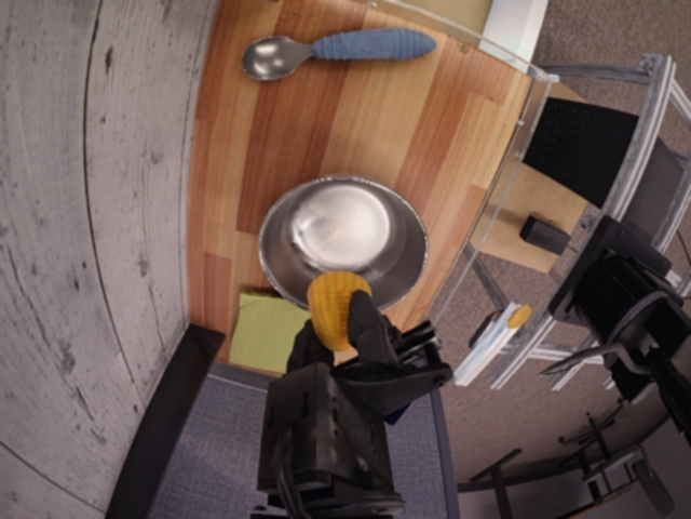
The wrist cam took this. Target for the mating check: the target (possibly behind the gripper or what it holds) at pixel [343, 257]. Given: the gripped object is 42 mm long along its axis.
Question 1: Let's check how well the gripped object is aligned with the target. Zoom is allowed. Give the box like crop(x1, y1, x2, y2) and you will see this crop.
crop(220, 110, 530, 420)
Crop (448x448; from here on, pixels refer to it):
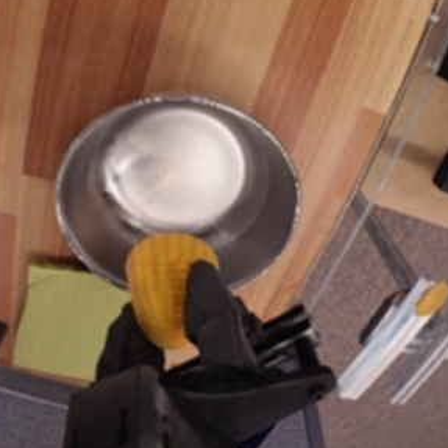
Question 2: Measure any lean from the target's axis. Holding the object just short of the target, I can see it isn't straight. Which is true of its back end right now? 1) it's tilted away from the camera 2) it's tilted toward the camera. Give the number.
1
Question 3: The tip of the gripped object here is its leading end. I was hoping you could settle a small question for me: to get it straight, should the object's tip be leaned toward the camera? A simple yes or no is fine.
No
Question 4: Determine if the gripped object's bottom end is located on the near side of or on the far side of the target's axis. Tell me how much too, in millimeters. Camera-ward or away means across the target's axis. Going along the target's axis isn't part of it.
12.5 mm to the far side
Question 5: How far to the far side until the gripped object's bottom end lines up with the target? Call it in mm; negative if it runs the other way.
-12.5
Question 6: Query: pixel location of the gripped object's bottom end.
(172, 270)
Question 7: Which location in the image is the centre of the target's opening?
(177, 212)
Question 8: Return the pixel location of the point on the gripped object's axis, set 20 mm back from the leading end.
(172, 302)
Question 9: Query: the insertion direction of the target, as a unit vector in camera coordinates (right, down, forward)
[0.01, -0.52, 0.85]
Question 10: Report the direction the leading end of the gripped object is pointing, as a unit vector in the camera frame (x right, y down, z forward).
[-0.02, -0.57, 0.82]
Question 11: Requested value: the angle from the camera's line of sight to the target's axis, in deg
31
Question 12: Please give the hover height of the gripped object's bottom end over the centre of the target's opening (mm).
27.9
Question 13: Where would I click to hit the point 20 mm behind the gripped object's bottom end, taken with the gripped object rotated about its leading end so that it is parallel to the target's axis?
(170, 300)
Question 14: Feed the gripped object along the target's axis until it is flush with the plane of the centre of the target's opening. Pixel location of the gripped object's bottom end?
(173, 234)
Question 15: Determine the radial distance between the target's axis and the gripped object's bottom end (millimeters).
12.6
